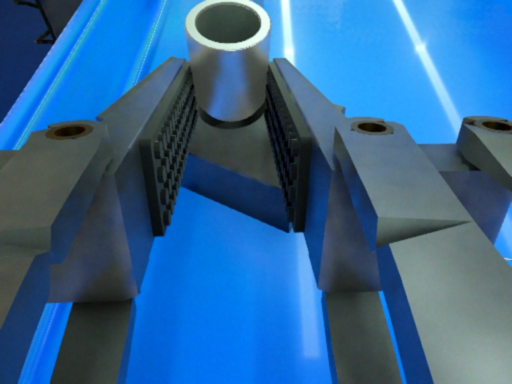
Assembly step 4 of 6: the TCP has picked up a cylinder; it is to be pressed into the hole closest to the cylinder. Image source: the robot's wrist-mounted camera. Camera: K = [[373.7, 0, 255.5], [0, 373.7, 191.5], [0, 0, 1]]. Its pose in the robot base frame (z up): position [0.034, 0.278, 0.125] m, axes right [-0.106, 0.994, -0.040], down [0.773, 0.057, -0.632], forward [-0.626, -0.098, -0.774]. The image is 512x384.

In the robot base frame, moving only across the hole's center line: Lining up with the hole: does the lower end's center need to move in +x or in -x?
-x
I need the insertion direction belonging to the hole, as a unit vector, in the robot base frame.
[0.00, 0.00, -1.00]
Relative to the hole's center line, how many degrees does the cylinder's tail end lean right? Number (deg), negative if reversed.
+3
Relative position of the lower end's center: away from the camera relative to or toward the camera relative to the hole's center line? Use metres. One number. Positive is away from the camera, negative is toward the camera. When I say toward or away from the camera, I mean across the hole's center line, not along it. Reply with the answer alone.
-0.012
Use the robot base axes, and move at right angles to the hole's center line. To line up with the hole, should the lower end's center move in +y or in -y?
-y
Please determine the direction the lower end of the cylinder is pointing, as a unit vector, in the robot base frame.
[-0.14, -0.09, -0.99]
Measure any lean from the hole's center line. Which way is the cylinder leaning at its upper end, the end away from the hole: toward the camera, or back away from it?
Toward the camera
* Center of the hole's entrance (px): (231, 106)
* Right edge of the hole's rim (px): (265, 102)
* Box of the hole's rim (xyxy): [197, 85, 265, 129]
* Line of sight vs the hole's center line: 52°
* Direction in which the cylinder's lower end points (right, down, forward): [-0.03, 0.51, 0.86]
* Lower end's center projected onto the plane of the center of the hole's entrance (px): (233, 125)
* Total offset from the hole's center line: 0.012 m
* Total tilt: 9°
